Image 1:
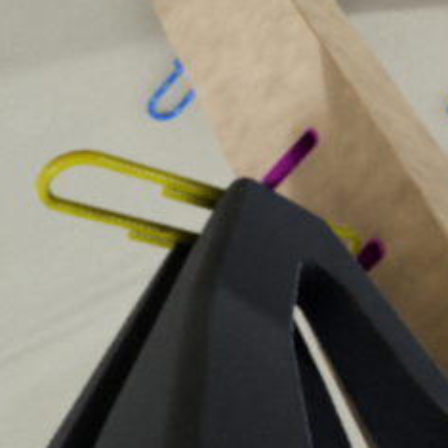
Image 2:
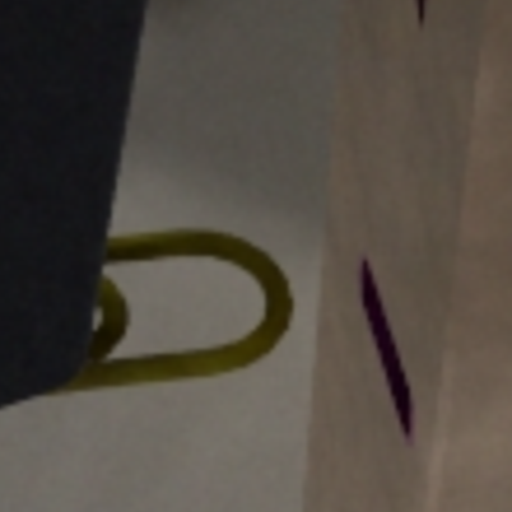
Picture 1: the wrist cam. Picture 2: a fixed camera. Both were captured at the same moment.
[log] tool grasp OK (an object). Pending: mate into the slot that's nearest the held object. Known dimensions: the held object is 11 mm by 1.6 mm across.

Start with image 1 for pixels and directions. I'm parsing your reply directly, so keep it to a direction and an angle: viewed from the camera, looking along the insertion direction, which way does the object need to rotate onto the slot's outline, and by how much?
counterclockwise 4°
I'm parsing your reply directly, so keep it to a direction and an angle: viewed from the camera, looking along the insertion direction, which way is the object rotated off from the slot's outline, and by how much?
clockwise 4°
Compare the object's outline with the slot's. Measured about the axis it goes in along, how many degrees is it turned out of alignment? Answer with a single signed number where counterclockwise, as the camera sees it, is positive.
-4 degrees
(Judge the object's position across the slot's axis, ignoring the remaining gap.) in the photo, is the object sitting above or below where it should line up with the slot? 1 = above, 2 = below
1
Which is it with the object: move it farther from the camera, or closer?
Move it farther from the camera, 3 mm.
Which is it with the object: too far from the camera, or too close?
Too close to the camera, 3 mm.
